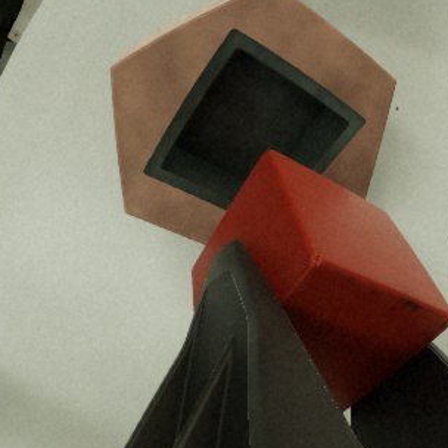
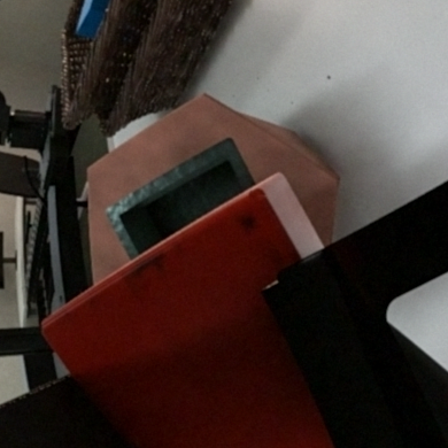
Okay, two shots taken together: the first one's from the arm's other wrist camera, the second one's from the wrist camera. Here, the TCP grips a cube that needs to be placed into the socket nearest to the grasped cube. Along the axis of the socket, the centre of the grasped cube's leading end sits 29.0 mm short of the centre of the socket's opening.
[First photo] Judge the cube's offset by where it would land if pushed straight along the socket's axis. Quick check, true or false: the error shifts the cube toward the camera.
False
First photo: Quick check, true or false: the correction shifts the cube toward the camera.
True
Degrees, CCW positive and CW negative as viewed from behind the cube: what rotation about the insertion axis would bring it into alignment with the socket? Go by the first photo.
-4°
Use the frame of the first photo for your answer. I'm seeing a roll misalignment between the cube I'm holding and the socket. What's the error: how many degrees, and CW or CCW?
4° CCW
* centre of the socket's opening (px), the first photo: [256, 142]
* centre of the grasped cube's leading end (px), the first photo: [289, 239]
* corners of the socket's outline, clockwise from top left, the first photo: [237, 46], [350, 123], [270, 219], [159, 167]
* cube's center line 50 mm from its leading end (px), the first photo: [332, 361]
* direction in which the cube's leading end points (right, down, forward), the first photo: [-0.18, -0.70, 0.69]
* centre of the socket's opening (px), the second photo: [198, 245]
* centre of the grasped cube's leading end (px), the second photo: [249, 288]
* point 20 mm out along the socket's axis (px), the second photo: [181, 260]
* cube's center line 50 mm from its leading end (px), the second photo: [205, 397]
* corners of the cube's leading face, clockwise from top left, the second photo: [140, 254], [281, 170], [362, 321], [224, 380]
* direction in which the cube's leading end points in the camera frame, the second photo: [0.16, -0.26, 0.95]
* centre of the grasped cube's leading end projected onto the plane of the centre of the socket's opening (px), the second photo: [260, 260]
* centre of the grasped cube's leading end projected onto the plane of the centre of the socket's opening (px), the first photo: [272, 195]
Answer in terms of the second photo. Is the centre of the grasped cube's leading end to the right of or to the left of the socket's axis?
right
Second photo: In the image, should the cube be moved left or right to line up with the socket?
Left
